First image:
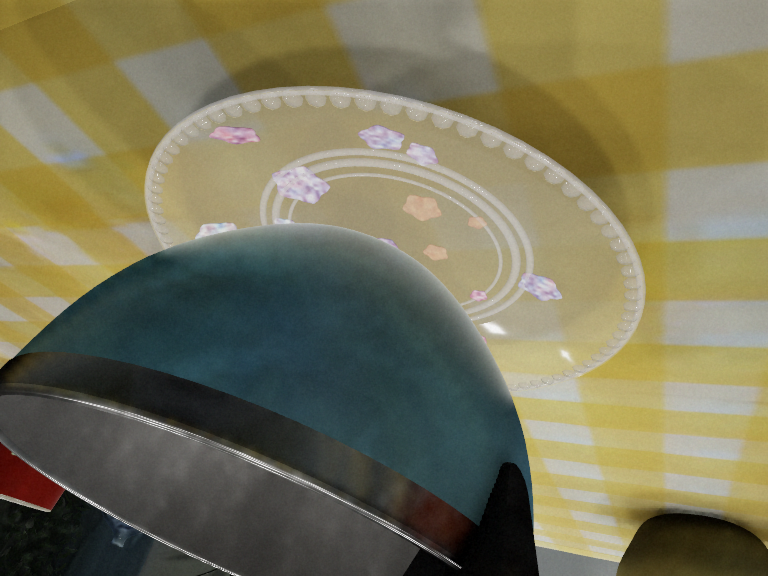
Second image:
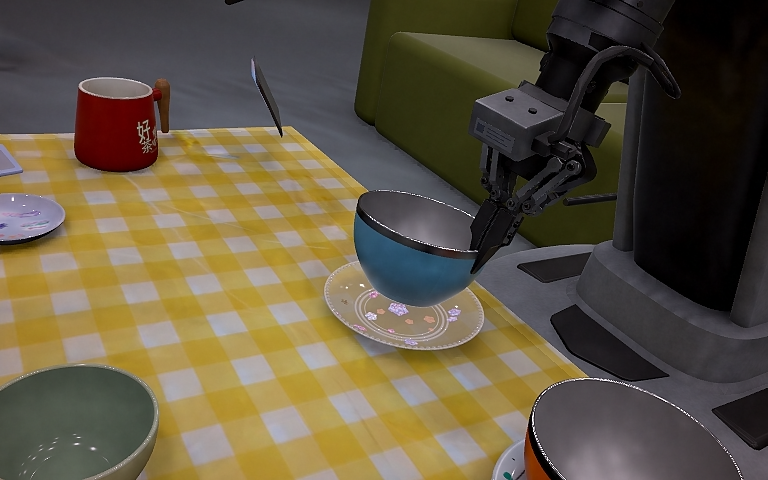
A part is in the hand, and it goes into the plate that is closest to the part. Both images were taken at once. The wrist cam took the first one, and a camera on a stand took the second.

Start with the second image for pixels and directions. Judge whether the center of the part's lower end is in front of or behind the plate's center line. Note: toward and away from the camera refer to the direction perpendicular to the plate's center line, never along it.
behind

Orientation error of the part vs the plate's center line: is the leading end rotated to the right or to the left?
left

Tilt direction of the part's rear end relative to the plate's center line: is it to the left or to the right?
right

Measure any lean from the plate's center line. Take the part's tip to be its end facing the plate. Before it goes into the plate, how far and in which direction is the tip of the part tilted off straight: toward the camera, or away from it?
6° toward the camera

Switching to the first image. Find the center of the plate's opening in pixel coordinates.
(380, 291)

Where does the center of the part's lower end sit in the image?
(352, 308)

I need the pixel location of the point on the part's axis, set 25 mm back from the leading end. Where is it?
(320, 379)

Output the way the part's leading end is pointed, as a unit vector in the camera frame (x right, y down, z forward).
[0.32, -0.74, 0.59]

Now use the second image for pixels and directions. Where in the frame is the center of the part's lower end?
(404, 287)

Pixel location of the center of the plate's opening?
(404, 298)

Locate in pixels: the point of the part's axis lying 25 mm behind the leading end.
(412, 263)

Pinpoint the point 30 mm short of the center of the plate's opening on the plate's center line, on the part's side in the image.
(411, 270)

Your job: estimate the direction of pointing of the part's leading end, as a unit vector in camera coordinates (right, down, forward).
[-0.27, 0.89, 0.36]

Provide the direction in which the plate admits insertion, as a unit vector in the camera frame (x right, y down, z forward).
[-0.17, 0.88, 0.45]

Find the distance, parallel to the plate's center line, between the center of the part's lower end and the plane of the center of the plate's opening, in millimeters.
7.4 mm

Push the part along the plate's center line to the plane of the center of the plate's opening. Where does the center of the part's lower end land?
(403, 294)

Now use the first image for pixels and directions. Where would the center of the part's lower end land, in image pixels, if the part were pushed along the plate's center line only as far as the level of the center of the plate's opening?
(359, 287)
